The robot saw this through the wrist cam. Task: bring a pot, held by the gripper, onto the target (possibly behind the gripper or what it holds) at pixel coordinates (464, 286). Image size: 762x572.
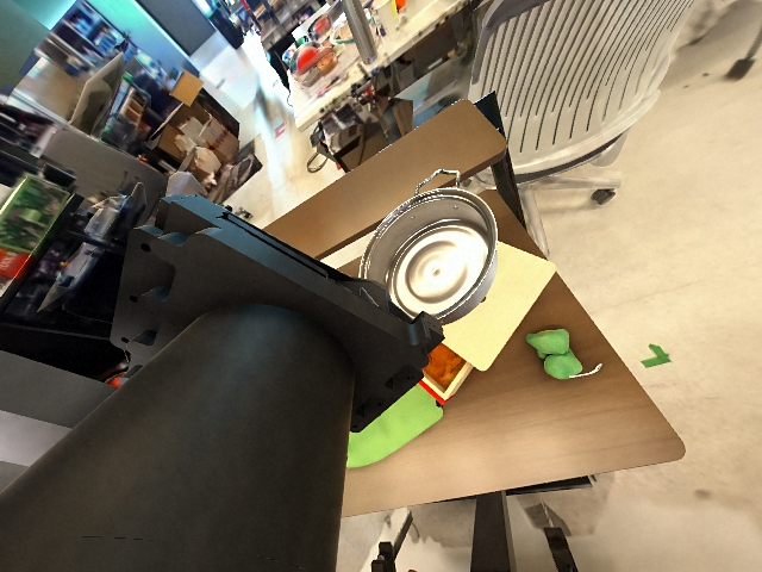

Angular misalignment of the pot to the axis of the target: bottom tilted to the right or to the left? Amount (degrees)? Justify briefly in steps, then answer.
Bottom at (434, 271)
30 mm back along its center line: (414, 252)
If it were straight, that would be at (425, 253)
The difference has a component of 9.4 px to the left
At about 1.57 px/mm, that's 9.4 / 1.57 = 6.0 mm
Its top leans asin(6.0 / 30) = 12° that way, so its bottom points to the right
So: Right, 12°
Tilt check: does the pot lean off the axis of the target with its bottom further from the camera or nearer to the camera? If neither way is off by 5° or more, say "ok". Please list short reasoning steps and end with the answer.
Bottom at (434, 271)
30 mm back along its center line: (414, 252)
If it were straight, that would be at (425, 253)
The difference has a component of 6.2 px further from the camera
At about 1.34 px/mm, that's 6.2 / 1.34 = 4.6 mm
Its top leans asin(4.6 / 30) = 9° that way, so its bottom points nearer to the camera
So: Nearer
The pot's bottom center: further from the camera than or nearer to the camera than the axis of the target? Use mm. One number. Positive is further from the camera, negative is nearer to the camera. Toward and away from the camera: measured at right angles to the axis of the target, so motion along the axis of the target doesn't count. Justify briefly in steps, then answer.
Bottom at (434, 271), target at (464, 286)
Gap along the axis ≈ 138.3 mm
Pushed straight on, it lands at (456, 311)
Its miss has a component of 20.5 px nearer to the camera
Scale that way ≈ 0.76 px/mm
Offset = 20.5 / 0.76 = 27.0 mm
So: -27.0
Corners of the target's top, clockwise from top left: (449, 220), (560, 265), (484, 373), (389, 303)
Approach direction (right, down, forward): [0.41, 0.31, 0.86]
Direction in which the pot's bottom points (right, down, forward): [0.61, 0.37, 0.71]
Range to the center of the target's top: 31.3 cm
